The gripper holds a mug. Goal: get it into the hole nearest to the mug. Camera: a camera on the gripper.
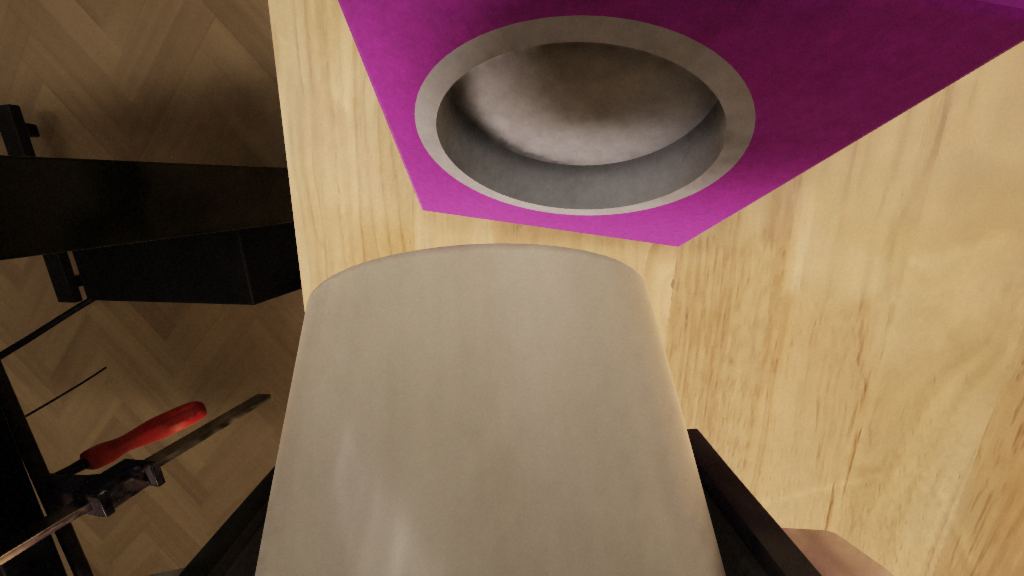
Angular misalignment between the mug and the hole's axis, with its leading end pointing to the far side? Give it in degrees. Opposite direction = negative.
6
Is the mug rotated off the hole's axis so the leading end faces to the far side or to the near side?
Far side
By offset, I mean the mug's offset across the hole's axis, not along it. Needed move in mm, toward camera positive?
-11.1 mm
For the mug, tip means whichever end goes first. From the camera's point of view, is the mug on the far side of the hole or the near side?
The near side
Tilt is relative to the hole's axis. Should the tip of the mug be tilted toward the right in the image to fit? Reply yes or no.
yes
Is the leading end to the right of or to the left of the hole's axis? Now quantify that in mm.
17.1 mm left
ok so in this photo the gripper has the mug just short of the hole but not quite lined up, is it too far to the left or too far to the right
too far to the left
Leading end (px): (483, 305)
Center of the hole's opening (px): (572, 153)
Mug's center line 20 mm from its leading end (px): (487, 399)
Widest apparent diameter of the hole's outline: 290 px
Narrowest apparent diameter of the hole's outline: 167 px
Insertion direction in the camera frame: [0.12, -0.97, 0.20]
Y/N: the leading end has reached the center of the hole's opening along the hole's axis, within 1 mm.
No
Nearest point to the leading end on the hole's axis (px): (555, 320)
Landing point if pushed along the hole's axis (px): (508, 121)
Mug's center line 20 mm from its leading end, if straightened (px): (470, 399)
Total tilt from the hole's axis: 13°
